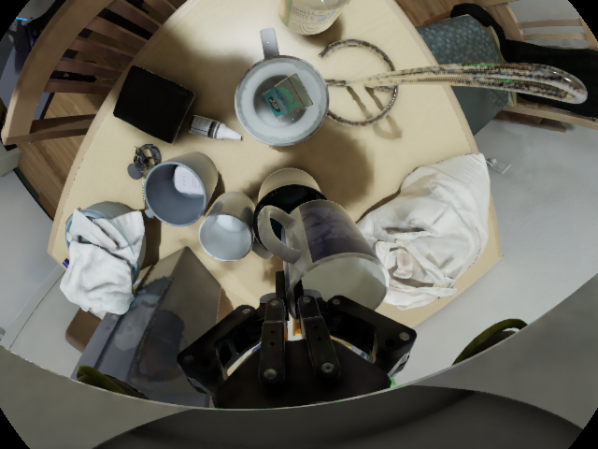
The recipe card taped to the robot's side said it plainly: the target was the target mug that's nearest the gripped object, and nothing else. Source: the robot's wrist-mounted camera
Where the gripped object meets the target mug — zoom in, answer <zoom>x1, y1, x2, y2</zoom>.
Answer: <zoom>210, 130, 440, 360</zoom>
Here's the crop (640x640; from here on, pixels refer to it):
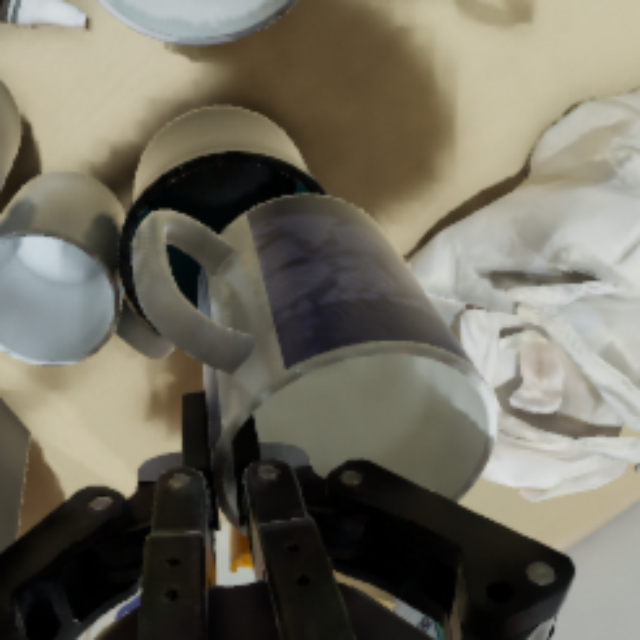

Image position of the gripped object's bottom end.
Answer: (298, 287)

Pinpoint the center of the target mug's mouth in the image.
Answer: (233, 262)

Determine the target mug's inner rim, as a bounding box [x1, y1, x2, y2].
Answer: [127, 164, 336, 347]

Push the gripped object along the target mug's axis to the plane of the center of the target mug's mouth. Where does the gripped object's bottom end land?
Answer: (279, 225)

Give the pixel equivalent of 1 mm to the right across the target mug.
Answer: 2.2

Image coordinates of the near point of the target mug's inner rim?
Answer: (209, 166)

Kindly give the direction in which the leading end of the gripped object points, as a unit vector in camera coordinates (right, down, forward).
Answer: [-0.11, -0.47, 0.88]

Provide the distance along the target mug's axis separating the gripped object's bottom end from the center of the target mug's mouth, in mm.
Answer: 53.2 mm

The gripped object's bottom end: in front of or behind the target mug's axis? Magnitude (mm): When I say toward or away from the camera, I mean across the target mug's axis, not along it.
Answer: in front, 12.9 mm

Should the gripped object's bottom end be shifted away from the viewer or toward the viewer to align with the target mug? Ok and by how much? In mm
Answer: away, 12.9 mm

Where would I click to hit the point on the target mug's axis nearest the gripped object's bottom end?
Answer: (243, 329)

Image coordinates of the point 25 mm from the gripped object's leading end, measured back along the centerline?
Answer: (311, 324)

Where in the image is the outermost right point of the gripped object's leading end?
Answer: (395, 263)
